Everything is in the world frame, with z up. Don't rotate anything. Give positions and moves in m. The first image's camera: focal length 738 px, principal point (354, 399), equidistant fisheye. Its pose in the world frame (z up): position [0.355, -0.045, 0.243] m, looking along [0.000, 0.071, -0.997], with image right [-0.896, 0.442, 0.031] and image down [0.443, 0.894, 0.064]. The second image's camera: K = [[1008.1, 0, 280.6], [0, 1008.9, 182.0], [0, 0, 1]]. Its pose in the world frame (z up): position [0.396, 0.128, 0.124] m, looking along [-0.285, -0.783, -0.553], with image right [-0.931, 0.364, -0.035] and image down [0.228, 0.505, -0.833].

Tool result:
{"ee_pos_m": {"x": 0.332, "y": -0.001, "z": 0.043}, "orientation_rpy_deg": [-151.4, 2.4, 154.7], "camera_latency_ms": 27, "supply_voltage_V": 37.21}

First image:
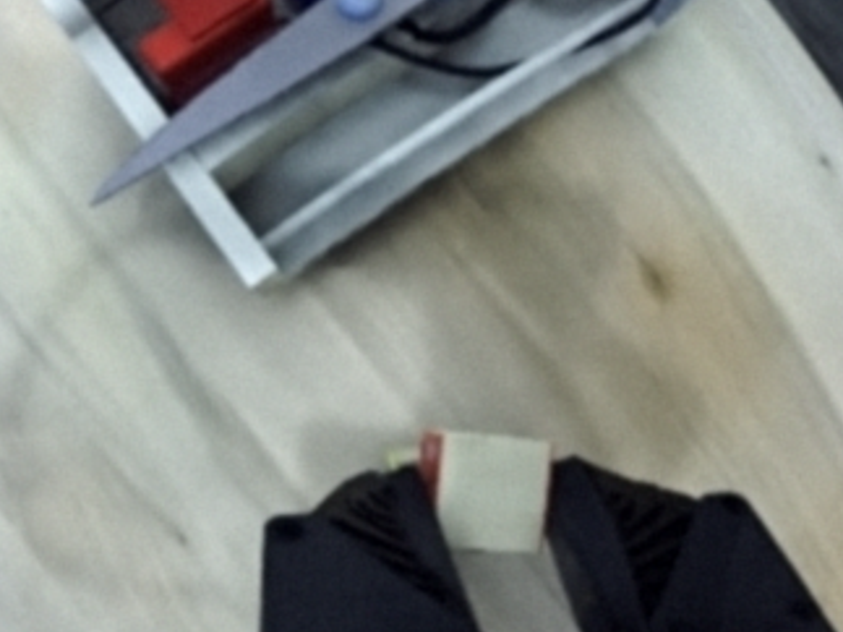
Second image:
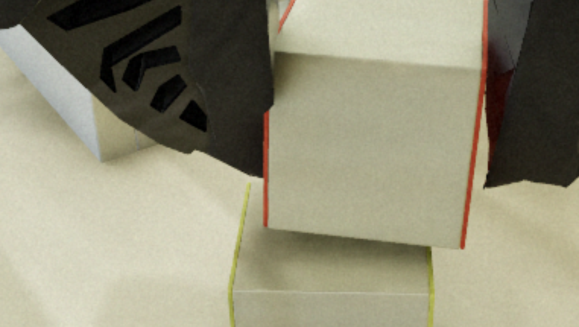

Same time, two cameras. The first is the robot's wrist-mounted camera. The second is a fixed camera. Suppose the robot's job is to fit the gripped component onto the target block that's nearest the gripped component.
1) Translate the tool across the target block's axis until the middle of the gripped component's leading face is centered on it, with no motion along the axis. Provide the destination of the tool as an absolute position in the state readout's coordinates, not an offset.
{"x": 0.341, "y": 0.003, "z": 0.043}
